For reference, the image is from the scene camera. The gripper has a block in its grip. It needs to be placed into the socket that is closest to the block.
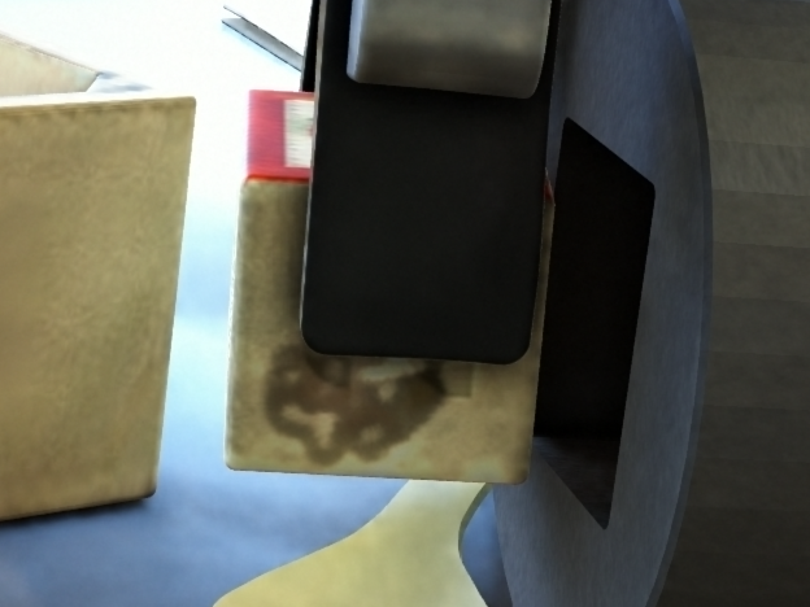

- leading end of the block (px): (531, 291)
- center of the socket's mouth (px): (585, 316)
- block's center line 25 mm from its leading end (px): (280, 277)
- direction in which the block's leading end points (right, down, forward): [0.99, 0.06, 0.13]
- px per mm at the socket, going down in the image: 10.1
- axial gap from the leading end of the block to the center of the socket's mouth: 4.4 mm
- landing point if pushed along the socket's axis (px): (573, 294)
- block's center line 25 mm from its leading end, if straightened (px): (285, 275)
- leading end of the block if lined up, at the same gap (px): (542, 314)
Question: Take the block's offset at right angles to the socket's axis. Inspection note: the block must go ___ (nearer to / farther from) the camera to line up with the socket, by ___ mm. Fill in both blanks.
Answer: Nearer to, 4.7 mm
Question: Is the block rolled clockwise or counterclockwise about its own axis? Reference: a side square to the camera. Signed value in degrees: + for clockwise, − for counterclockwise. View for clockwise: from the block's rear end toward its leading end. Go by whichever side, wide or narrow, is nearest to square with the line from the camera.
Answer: 21
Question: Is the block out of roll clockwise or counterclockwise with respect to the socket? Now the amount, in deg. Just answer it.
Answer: clockwise, 7°
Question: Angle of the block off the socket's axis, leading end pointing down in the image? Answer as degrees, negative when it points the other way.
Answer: 0
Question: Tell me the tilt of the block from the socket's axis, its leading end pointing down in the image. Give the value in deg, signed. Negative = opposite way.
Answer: 0
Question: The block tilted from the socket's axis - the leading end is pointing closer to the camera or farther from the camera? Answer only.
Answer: closer
